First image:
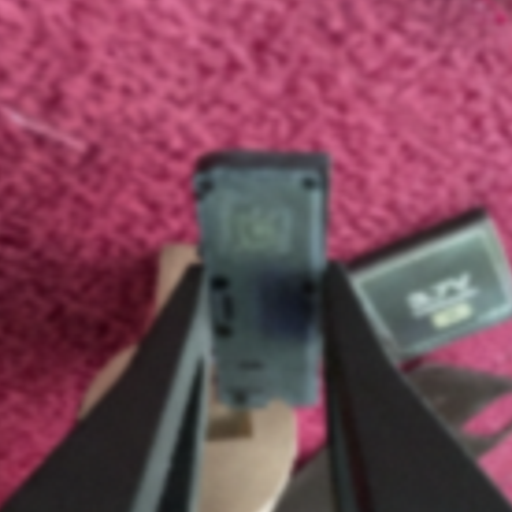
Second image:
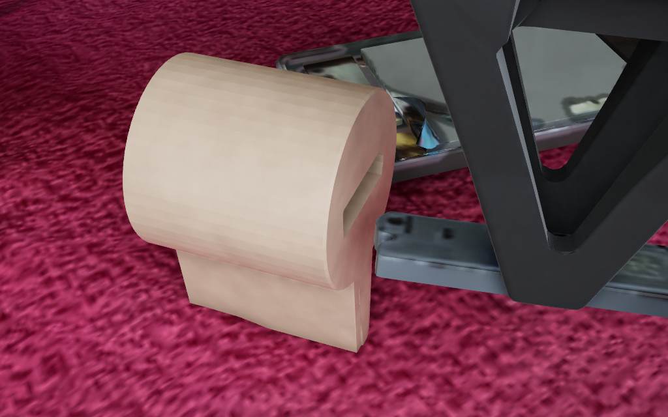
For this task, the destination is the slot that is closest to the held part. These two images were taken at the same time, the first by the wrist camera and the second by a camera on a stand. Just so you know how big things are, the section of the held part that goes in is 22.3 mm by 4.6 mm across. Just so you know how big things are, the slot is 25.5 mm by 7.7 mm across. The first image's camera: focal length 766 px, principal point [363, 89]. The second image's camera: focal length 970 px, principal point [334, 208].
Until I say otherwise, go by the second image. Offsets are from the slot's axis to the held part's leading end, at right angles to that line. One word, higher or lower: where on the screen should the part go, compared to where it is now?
higher
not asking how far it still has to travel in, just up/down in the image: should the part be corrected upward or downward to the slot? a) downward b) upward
b
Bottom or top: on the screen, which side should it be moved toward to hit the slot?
top
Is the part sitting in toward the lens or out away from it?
in
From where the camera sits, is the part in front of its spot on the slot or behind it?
in front
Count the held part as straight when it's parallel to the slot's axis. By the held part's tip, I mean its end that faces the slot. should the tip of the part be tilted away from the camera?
yes
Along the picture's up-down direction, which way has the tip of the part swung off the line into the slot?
Downward
